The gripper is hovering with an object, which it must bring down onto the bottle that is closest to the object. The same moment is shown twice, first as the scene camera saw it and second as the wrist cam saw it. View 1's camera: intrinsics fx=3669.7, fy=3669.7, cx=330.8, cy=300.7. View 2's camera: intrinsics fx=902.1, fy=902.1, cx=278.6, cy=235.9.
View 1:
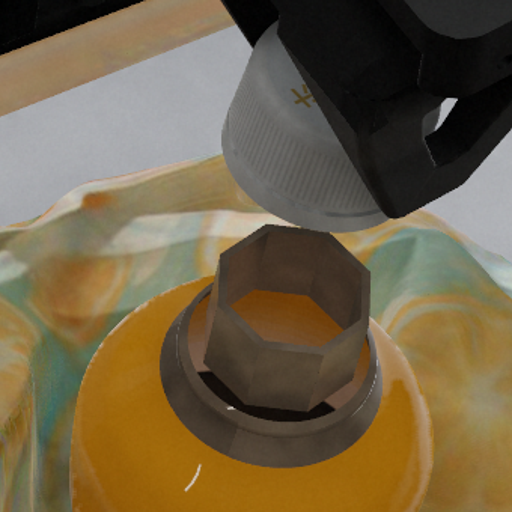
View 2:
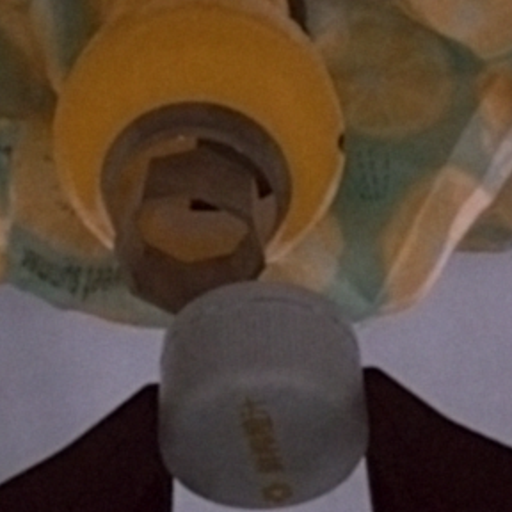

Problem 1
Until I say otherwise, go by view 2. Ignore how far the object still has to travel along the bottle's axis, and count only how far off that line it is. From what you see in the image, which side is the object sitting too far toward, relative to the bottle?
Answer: The right
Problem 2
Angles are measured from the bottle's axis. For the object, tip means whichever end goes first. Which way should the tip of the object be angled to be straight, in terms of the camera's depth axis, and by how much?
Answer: Away from the camera, 7°
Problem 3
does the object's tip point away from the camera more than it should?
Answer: no
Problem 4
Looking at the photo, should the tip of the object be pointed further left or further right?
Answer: It should be pointed further right.
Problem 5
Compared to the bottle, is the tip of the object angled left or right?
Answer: Left.
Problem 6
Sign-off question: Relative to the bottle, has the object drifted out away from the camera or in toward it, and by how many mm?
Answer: Out away from the camera, 7.4 mm
